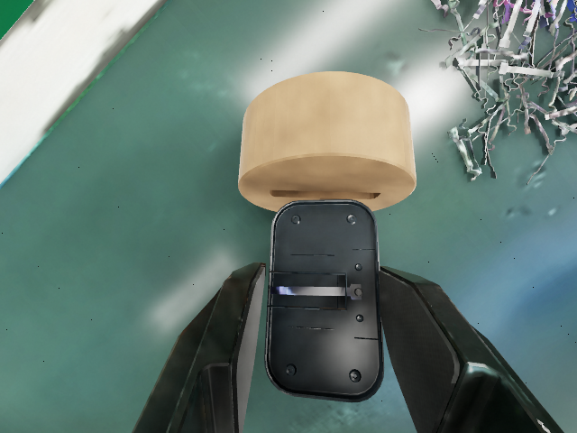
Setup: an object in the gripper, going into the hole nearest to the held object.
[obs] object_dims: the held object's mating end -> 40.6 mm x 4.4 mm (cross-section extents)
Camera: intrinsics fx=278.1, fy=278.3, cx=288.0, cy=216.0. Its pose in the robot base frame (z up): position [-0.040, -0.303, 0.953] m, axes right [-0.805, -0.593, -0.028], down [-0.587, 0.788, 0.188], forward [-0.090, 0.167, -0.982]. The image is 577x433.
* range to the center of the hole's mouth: 11.5 cm

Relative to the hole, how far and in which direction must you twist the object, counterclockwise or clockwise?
Twist it 10° clockwise.

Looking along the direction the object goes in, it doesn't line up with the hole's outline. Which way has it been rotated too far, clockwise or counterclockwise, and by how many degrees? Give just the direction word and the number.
counterclockwise 10

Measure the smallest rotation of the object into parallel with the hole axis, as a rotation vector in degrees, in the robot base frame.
[0, 0, 0]
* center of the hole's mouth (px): [323, 194]
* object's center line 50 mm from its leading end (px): [322, 335]

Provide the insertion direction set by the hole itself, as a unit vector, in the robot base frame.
[0.52, -0.73, -0.44]

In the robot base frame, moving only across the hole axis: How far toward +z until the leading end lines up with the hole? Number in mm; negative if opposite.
-1.4
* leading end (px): [323, 201]

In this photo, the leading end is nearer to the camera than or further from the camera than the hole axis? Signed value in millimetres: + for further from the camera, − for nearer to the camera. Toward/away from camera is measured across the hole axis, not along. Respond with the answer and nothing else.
-1.6
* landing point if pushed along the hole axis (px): [323, 193]
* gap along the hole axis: 3.3 mm

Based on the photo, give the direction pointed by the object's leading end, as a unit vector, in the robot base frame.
[0.51, -0.74, -0.44]
